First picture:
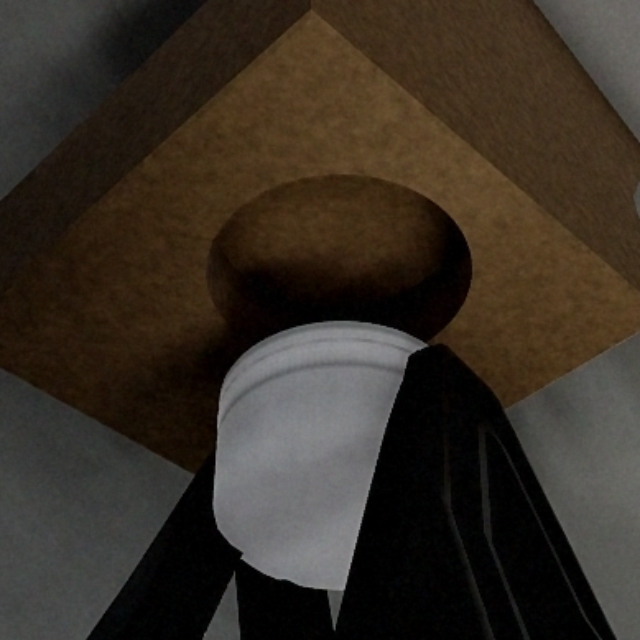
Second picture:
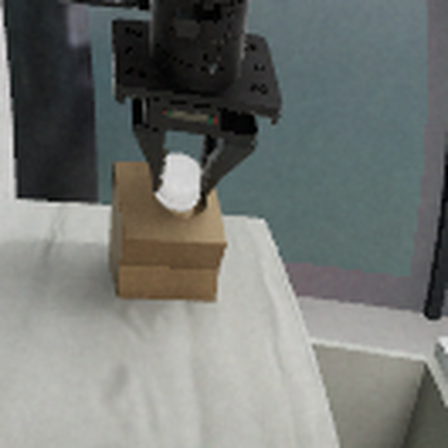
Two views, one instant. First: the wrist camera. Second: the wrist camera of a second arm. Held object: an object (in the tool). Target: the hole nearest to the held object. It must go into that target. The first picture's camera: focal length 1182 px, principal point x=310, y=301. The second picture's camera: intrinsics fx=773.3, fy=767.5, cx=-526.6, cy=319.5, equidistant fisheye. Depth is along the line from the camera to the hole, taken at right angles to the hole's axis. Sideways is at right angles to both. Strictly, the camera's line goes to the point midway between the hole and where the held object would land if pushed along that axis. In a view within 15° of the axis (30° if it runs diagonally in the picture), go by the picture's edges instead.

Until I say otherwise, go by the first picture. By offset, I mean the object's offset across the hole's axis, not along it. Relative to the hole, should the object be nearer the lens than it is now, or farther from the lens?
Nearer
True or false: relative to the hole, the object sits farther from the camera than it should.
True
